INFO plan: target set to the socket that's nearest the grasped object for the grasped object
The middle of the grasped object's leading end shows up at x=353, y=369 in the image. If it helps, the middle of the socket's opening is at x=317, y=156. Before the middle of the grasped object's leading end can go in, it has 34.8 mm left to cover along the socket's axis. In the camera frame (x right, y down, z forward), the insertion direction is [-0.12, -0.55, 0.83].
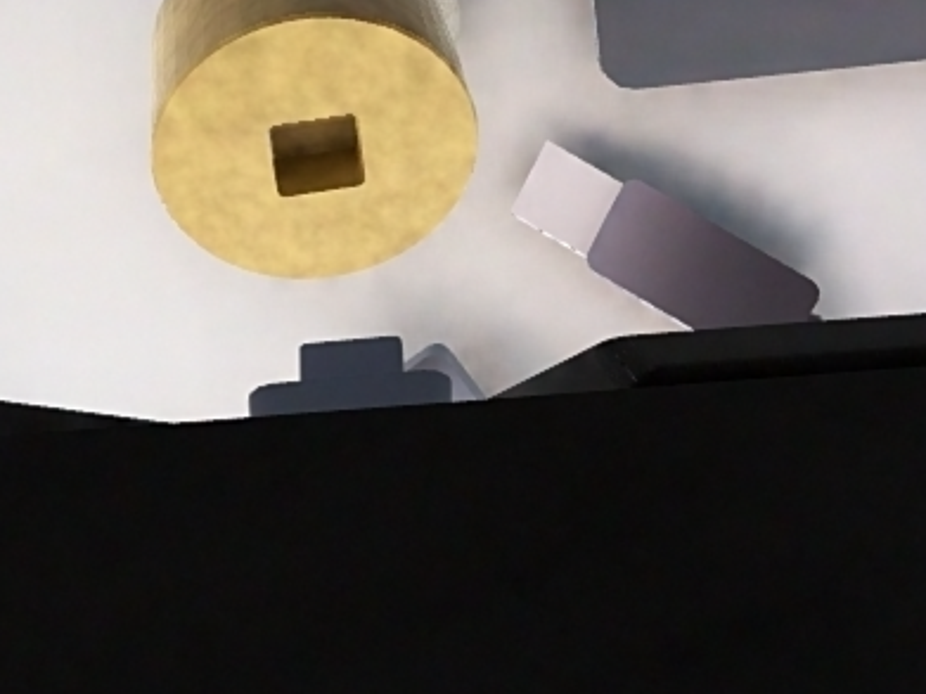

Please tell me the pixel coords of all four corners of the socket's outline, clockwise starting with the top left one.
x=266, y=126, x=357, y=113, x=366, y=185, x=278, y=198
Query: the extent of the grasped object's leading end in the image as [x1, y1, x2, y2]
[297, 334, 407, 403]
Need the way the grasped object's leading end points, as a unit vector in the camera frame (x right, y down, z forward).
[-0.05, -0.68, 0.73]
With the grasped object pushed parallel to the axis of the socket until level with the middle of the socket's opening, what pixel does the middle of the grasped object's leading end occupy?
x=315, y=129
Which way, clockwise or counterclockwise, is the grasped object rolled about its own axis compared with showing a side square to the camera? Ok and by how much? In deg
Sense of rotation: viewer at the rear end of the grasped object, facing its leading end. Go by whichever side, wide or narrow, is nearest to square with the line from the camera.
counterclockwise, 3 degrees
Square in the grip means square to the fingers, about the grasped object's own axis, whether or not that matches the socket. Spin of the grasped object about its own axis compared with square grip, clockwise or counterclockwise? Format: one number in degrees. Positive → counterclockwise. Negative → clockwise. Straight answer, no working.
1
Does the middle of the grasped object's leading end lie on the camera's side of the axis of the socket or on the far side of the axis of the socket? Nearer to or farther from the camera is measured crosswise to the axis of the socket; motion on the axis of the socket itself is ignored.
camera's side
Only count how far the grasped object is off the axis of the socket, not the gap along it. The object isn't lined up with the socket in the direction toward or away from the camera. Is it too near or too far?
Too near
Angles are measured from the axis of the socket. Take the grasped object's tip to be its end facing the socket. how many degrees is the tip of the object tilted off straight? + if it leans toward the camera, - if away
+9°
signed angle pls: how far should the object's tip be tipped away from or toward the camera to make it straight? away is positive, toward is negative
+9°
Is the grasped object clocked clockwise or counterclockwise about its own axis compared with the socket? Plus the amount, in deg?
0 degrees
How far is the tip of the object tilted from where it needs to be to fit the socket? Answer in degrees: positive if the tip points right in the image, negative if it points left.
+5°
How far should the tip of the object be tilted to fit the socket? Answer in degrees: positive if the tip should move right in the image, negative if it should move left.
-5°
